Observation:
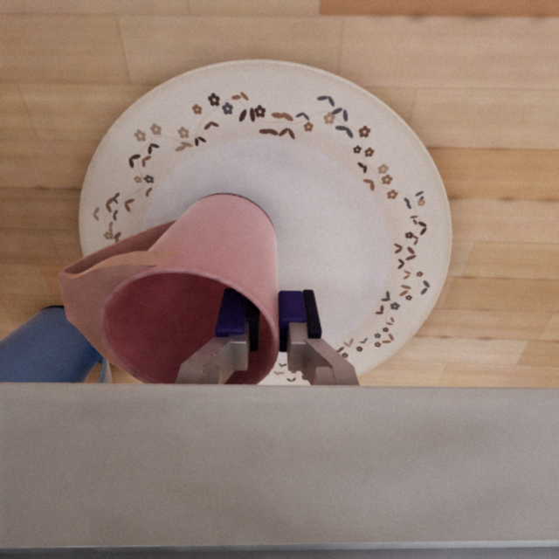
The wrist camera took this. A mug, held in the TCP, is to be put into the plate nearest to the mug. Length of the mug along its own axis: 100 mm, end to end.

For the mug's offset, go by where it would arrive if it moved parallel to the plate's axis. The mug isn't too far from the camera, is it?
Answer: No, it isn't.
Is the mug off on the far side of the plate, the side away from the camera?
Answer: No
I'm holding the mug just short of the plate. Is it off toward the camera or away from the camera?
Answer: It's off toward the camera.
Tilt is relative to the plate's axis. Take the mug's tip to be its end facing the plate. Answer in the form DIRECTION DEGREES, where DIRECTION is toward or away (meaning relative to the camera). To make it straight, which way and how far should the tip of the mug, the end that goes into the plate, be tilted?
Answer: away 1.5
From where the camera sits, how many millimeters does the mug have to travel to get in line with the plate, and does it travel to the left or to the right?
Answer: 32 mm, to the right
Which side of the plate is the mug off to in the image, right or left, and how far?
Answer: Left, 32 mm
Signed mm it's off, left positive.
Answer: 32 mm
